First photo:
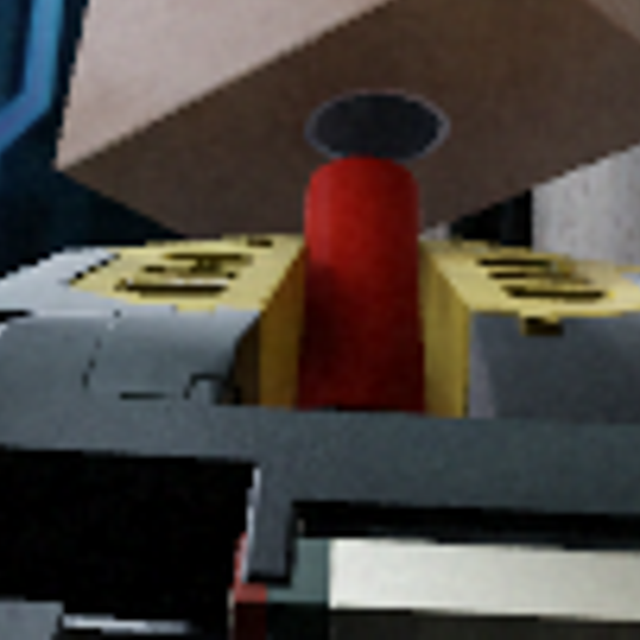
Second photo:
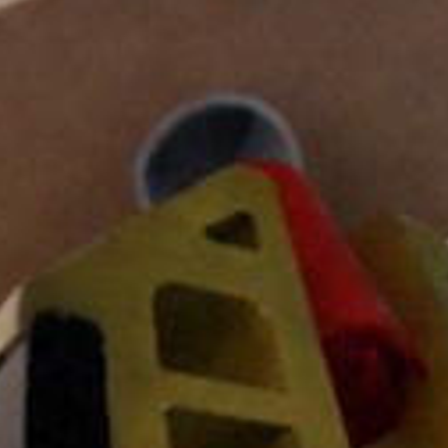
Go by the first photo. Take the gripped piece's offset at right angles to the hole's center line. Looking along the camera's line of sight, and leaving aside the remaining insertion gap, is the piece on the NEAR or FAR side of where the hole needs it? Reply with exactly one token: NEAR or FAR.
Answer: NEAR

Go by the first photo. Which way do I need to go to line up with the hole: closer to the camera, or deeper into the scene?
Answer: Deeper into the scene.

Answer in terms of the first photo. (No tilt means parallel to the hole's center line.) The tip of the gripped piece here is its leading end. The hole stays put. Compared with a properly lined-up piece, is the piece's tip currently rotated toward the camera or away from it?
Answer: The tip is rotated 5.3° away from the camera.

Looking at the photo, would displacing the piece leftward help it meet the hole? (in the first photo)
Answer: No

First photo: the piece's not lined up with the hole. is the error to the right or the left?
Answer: to the left
